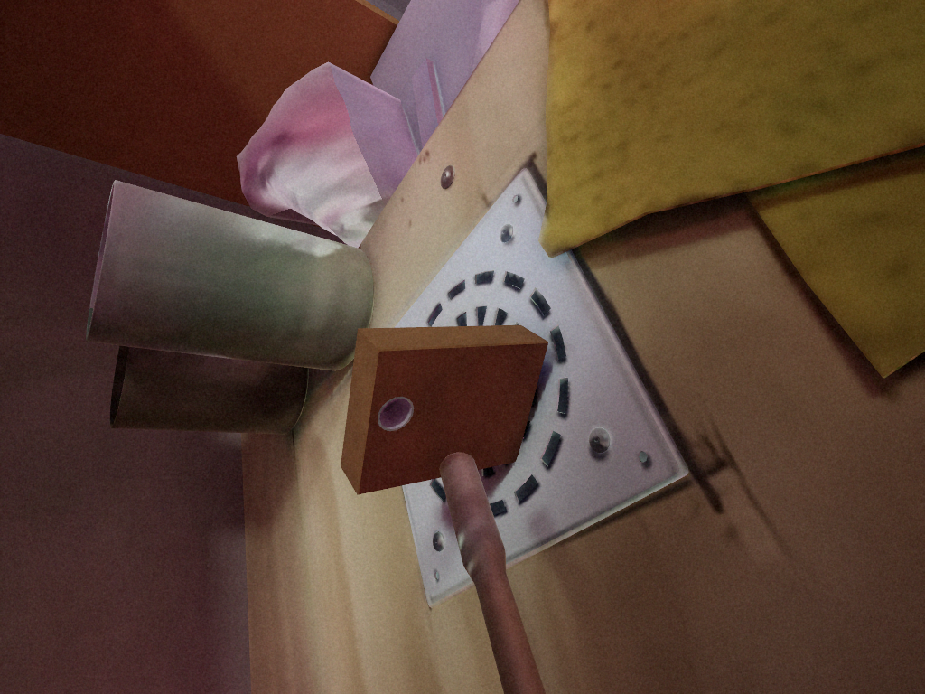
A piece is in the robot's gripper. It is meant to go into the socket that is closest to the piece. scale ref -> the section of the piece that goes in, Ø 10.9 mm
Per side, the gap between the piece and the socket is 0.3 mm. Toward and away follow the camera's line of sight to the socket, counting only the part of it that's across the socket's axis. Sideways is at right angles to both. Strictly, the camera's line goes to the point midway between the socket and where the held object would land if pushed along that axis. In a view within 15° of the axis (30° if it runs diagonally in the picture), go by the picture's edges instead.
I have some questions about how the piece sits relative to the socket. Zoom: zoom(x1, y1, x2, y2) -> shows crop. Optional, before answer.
zoom(370, 380, 590, 600)
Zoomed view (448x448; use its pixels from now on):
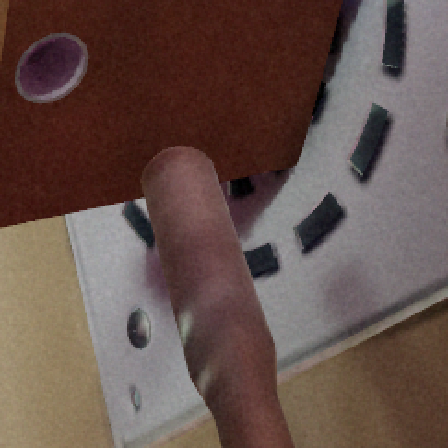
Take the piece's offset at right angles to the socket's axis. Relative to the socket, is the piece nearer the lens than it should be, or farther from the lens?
Farther
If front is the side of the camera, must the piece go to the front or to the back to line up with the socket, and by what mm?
To the front, 6.4 mm.
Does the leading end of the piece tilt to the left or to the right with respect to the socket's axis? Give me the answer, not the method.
Right
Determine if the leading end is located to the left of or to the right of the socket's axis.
Right
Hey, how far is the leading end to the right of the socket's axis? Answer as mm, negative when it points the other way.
4.0
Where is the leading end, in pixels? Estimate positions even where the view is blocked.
[176, 171]
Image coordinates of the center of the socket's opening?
[52, 68]
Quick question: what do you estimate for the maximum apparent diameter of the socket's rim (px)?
72 px
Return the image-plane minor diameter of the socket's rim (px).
53 px
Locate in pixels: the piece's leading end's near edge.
[158, 148]
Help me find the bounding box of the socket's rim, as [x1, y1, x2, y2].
[19, 37, 84, 98]
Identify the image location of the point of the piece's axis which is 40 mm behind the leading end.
[245, 406]
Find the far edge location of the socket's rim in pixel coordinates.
[70, 88]
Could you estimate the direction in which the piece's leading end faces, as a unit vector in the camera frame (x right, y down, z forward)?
[-0.21, -0.50, 0.84]
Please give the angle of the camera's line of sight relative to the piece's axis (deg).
45°
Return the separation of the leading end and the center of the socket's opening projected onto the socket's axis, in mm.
28.9 mm
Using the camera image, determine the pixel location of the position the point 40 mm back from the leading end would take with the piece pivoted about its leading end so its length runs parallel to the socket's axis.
[345, 361]
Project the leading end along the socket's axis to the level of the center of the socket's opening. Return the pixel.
[89, 74]
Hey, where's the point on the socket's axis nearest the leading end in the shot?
[136, 167]
